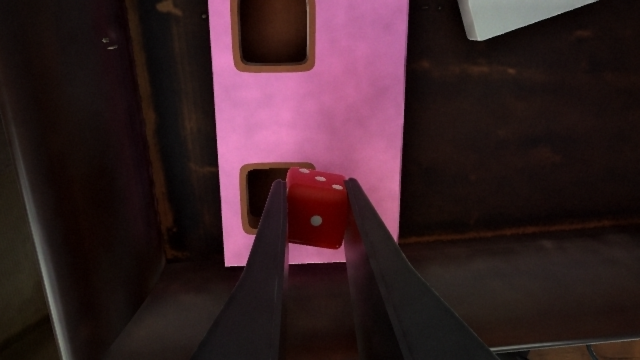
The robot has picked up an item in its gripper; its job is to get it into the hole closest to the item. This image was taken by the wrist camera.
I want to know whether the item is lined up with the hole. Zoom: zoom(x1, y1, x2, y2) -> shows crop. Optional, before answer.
zoom(220, 70, 430, 280)
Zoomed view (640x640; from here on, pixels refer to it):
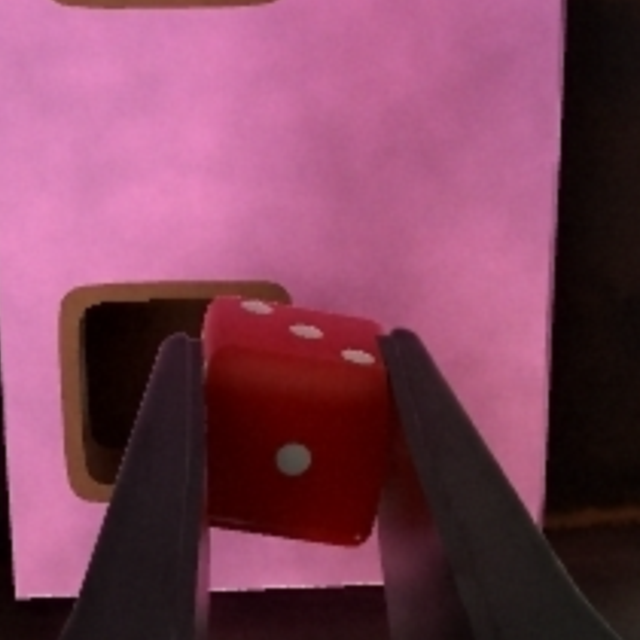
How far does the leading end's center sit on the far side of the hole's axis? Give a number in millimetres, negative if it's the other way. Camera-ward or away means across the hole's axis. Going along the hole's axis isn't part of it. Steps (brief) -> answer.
Leading end at [282, 382], hole at [179, 393]
Gap along the axis ≈ 10.0 mm
Pushed straight in, it lands at [274, 345]
Its miss has a component of 38.4 px nearer to the camera
Scale that way ≈ 10.67 px/mm
Offset = 38.4 / 10.67 = 3.6 mm
So: -3.6
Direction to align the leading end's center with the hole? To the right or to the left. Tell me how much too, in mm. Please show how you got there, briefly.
Leading end at [282, 382], hole at [179, 393]
Gap along the axis ≈ 10.0 mm
Pushed straight in, it lands at [274, 345]
Its miss has a component of 100.1 px to the right
Scale that way ≈ 11.27 px/mm
Offset = 100.1 / 11.27 = 8.9 mm
So: left, 8.9 mm
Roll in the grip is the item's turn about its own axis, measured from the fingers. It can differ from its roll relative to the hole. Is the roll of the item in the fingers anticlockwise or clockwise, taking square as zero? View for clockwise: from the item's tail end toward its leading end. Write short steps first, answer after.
Across its leading end, its midline runs from [194, 368] to [368, 396]
Square in the fingers, that would run from [193, 385] to [370, 379]
So it's rolled about 12° clockwise
So: clockwise
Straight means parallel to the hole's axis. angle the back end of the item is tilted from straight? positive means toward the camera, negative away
-3°
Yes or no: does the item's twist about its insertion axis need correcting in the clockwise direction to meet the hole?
No
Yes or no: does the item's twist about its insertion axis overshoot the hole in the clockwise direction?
Yes
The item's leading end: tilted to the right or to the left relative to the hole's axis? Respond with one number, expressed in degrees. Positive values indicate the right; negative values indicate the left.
1
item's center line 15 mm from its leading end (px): [293, 459]
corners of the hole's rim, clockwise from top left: [75, 302], [275, 297], [277, 481], [84, 487]
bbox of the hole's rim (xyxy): [75, 297, 277, 487]
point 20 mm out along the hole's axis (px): [179, 480]
